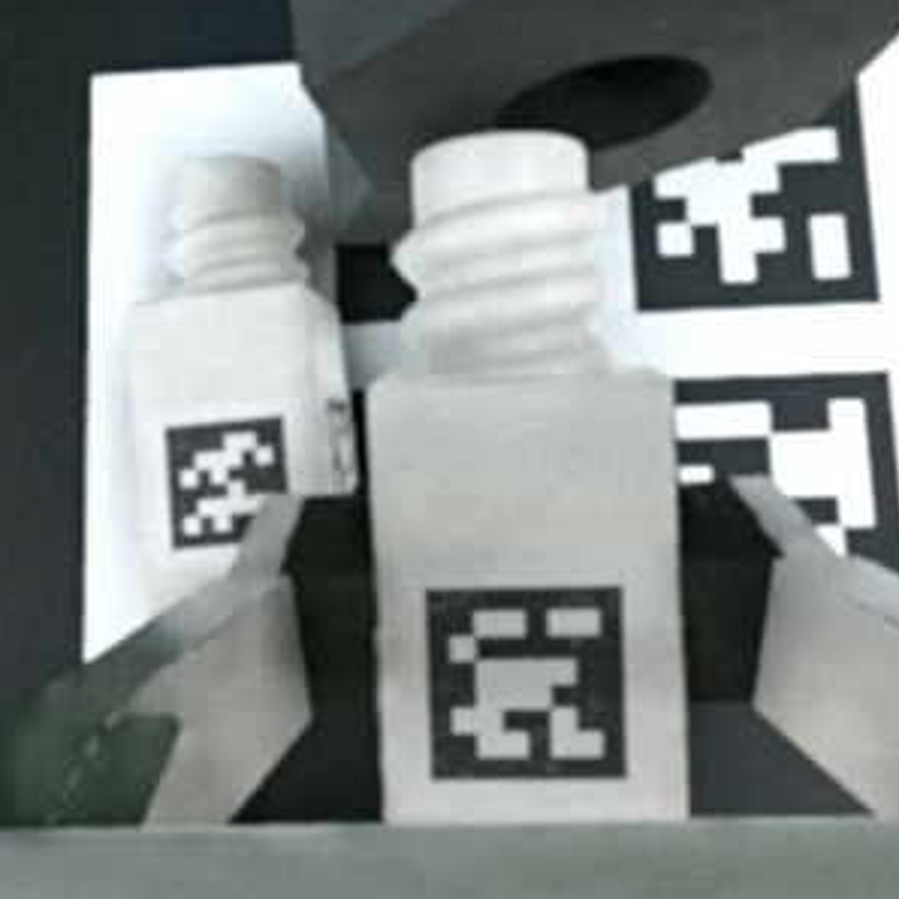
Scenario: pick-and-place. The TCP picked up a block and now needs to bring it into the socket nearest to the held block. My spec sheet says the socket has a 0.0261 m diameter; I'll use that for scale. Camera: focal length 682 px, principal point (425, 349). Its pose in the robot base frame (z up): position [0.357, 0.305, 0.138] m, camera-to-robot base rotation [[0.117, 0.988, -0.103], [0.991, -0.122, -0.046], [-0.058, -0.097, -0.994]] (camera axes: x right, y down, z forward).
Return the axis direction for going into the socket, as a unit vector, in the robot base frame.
[-1.00, 0.00, 0.00]
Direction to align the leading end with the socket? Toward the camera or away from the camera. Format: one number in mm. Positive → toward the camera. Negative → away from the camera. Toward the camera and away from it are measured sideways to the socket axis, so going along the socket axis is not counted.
-4
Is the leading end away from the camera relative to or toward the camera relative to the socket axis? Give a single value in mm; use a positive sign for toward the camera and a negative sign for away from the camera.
4
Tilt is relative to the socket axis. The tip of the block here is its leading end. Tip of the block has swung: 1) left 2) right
2
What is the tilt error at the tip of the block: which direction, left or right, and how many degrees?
Right, 6°
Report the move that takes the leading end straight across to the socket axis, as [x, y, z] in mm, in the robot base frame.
[0.0, 12.7, -1.5]
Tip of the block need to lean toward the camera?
No
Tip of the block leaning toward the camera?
Yes
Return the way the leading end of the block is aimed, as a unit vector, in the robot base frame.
[-0.99, 0.08, 0.13]
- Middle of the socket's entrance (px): (597, 114)
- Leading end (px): (497, 155)
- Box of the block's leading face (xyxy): [412, 130, 583, 174]
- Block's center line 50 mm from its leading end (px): (514, 573)
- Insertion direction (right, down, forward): [-0.12, -0.99, 0.10]
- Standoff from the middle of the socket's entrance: 4 mm
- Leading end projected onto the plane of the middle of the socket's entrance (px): (492, 123)
